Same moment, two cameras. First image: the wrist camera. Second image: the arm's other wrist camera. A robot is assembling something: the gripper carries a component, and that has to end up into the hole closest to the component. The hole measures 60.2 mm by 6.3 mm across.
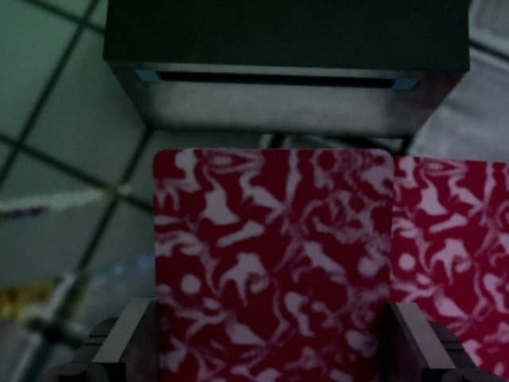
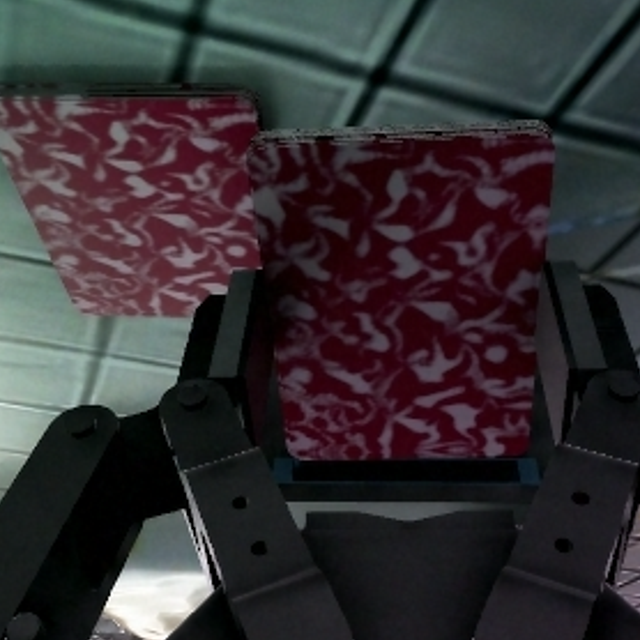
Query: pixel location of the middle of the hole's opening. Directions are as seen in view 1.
(275, 79)
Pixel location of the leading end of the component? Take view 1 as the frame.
(273, 147)
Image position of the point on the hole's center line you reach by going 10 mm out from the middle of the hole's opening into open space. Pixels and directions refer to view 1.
(273, 117)
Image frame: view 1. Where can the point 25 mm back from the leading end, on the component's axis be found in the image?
(272, 248)
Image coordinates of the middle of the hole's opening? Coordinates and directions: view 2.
(405, 470)
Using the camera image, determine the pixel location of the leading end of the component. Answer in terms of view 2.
(406, 452)
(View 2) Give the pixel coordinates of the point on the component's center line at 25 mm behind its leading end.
(404, 378)
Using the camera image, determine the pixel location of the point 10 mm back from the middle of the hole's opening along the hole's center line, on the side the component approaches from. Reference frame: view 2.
(406, 456)
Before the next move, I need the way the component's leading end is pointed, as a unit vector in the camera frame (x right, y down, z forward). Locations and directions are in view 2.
[0.06, 0.77, 0.64]
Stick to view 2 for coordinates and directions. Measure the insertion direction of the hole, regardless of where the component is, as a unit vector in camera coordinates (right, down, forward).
[0.04, 0.50, 0.86]
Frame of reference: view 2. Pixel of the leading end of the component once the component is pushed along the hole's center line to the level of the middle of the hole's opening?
(404, 478)
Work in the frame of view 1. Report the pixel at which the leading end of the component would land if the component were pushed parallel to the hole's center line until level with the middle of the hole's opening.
(276, 76)
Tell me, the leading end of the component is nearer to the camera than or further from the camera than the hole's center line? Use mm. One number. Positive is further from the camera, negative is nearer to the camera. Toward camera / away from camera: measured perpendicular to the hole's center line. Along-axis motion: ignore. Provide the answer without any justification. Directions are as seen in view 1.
-2.1
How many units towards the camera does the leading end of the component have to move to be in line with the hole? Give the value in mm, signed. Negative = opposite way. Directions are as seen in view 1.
-2.1
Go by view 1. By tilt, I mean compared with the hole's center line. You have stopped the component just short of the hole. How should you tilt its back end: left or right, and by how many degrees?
Left, 1.6°
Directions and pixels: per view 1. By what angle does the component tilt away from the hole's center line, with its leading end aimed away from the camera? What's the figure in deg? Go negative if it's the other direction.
-20.1
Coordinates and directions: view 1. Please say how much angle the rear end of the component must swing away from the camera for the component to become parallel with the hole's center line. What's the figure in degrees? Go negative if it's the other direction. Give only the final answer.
-20.1
